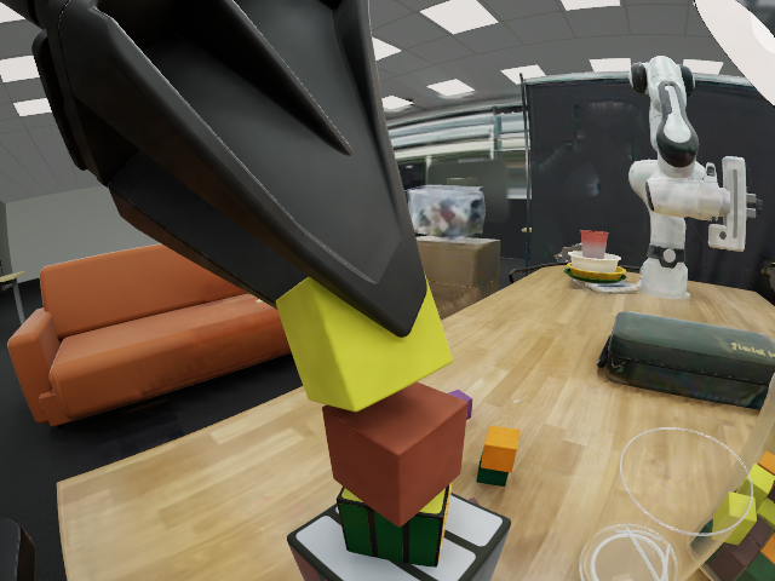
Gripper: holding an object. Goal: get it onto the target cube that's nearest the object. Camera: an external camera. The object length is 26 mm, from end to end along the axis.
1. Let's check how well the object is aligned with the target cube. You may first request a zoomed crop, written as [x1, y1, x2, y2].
[260, 300, 530, 570]
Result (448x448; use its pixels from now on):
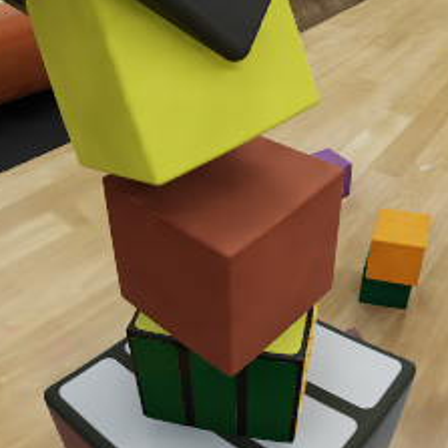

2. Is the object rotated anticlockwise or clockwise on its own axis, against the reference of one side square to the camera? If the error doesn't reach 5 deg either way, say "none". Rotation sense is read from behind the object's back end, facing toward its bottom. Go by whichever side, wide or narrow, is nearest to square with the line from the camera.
Anticlockwise

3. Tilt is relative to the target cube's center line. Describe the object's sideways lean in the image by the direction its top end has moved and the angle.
Left, 16°

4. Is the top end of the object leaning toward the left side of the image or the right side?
Left side

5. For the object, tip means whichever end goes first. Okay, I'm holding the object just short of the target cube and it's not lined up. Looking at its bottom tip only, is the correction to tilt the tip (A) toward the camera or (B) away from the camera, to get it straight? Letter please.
B

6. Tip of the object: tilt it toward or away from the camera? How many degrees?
Away, 16°

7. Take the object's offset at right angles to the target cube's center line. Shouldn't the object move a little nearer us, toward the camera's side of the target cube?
No

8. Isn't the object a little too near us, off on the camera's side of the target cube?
Yes

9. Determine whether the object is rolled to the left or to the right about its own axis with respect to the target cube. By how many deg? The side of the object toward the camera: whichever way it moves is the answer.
9 deg left

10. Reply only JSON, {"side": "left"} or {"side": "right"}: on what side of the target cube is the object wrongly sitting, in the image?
{"side": "left"}

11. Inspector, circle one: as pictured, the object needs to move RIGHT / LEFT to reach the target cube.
Right

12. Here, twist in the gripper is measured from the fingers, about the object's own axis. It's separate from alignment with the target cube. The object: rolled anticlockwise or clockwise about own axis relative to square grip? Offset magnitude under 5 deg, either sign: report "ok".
ok
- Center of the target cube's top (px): (223, 174)
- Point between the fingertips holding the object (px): (196, 33)
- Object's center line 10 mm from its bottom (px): (170, 70)
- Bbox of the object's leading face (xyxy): [79, 102, 322, 188]
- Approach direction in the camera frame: [0.03, 0.97, 0.24]
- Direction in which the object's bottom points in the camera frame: [0.31, 0.95, -0.03]
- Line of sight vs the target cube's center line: 57 deg
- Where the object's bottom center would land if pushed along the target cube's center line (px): (196, 182)
